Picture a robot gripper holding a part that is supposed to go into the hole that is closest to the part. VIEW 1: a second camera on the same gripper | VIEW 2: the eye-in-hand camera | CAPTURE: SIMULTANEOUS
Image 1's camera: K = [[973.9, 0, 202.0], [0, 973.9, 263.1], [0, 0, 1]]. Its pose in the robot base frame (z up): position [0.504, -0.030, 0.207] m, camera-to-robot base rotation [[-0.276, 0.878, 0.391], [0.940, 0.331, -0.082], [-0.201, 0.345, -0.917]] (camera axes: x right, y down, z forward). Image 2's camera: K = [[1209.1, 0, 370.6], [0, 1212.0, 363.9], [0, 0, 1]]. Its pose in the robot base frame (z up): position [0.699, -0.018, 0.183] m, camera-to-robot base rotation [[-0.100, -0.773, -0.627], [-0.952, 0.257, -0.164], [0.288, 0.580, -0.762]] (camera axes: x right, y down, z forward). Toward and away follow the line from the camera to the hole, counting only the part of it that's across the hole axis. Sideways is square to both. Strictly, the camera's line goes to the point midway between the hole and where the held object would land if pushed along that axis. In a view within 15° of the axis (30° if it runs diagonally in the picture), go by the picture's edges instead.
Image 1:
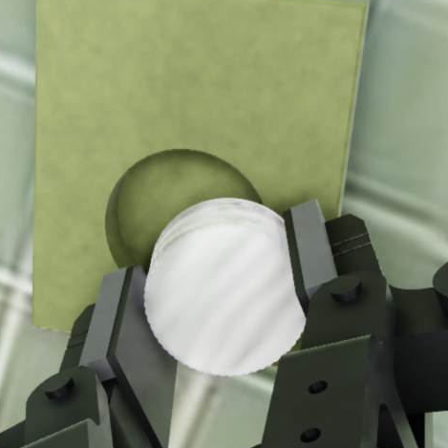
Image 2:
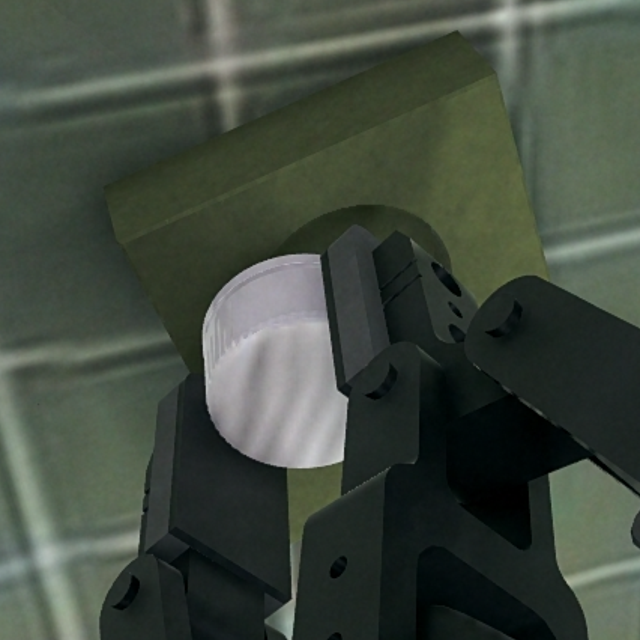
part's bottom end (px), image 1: (228, 271)
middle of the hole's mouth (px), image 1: (185, 231)
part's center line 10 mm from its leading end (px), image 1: (227, 291)
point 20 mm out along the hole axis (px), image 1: (163, 264)
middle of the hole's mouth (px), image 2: (354, 296)
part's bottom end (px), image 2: (299, 333)
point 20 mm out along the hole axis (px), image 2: (389, 364)
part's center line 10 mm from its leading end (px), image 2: (305, 372)
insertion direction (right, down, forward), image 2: [-0.29, -0.58, 0.76]
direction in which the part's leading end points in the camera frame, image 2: [-0.14, -0.63, 0.77]
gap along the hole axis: 8.6 mm
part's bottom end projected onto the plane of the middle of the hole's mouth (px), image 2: (287, 305)
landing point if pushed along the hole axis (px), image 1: (235, 257)
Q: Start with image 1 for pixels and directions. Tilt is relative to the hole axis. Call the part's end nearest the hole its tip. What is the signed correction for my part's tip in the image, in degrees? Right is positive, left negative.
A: 8°
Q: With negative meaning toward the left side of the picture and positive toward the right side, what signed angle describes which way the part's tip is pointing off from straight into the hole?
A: -8°
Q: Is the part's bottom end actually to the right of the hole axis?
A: yes
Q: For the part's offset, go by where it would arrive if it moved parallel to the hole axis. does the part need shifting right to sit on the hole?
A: no
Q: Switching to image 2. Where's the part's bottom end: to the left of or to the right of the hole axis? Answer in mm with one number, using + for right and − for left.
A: -10.9
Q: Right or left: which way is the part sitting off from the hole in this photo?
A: left
